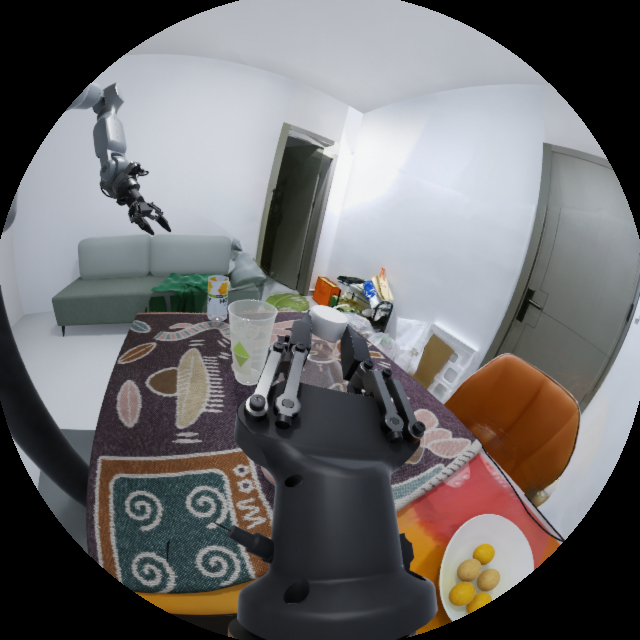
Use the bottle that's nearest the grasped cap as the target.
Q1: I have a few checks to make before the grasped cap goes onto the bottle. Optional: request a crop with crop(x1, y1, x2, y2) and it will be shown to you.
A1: crop(280, 280, 380, 380)
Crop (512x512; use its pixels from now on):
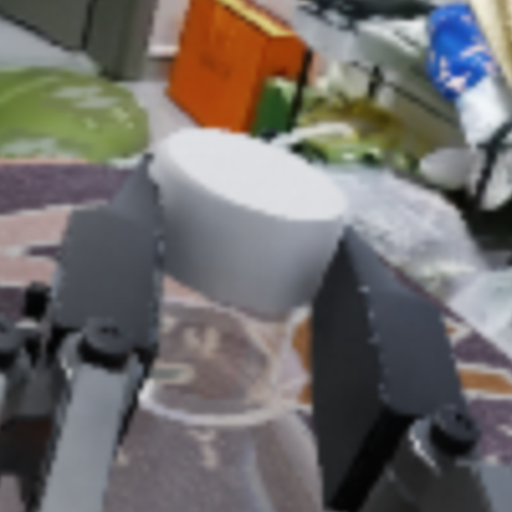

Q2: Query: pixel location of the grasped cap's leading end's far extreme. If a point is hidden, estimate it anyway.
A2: (233, 217)

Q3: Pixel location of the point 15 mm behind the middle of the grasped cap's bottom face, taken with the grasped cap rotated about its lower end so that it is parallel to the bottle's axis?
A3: (245, 172)

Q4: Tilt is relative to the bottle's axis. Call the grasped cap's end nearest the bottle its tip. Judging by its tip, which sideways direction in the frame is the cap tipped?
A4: Left

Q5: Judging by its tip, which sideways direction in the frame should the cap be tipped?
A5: Right

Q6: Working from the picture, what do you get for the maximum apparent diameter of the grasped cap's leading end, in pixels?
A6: 198 px

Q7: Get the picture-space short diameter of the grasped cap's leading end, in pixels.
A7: 83 px

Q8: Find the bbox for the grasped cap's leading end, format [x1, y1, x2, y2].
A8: [130, 205, 317, 310]

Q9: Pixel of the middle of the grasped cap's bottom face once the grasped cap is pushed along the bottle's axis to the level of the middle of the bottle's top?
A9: (204, 340)

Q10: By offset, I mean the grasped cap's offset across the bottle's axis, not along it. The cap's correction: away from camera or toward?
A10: Toward the camera.

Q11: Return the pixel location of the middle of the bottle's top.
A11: (199, 348)

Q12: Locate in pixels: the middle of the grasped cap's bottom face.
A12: (225, 255)

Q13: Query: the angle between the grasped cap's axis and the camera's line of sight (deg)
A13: 65.4°

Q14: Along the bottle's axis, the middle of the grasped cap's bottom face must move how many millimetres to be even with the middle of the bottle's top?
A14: 16.5 mm

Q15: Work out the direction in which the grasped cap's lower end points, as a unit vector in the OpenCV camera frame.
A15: [-0.32, 0.86, 0.38]

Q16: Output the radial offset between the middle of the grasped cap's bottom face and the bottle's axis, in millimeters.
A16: 3.2 mm
